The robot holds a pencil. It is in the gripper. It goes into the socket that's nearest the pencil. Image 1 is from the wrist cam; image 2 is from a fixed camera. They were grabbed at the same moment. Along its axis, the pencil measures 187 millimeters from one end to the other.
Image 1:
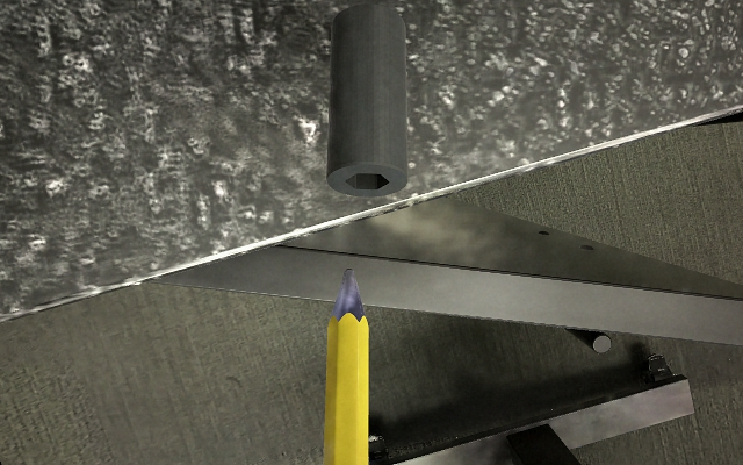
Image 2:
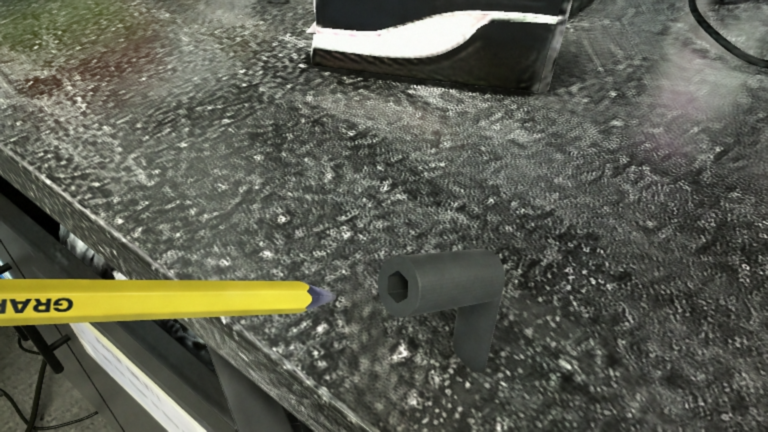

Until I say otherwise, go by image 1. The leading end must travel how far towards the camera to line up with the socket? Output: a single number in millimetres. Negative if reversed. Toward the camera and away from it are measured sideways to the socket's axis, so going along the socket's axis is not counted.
+3

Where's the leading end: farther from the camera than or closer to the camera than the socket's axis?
Farther

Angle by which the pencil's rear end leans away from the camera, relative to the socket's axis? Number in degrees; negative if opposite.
-7

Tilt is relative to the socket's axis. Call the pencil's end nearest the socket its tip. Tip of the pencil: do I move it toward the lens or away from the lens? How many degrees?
Toward the lens, 7°

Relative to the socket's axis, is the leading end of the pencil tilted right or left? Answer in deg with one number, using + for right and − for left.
0

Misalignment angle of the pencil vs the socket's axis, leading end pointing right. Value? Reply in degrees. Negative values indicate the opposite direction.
0

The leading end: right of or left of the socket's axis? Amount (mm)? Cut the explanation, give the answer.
3 mm left

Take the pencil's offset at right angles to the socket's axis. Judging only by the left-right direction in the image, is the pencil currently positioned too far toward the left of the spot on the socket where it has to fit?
Yes
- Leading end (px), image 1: [349, 269]
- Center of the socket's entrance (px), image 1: [367, 181]
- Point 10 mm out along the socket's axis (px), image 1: [367, 228]
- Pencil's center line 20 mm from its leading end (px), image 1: [347, 371]
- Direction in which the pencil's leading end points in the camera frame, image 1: [0.00, -0.90, 0.44]
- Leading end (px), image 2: [334, 296]
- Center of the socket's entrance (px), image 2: [397, 287]
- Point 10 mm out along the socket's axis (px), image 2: [369, 290]
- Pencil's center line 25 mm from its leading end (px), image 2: [248, 298]
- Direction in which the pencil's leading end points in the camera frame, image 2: [0.70, 0.09, 0.71]
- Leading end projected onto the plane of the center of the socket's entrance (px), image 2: [386, 289]
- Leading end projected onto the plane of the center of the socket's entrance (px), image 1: [350, 188]

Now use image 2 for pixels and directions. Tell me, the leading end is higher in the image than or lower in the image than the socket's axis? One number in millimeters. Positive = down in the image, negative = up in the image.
0

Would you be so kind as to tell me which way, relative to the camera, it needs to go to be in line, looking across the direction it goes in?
Toward the camera

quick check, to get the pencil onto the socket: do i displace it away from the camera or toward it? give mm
toward the camera, 5 mm
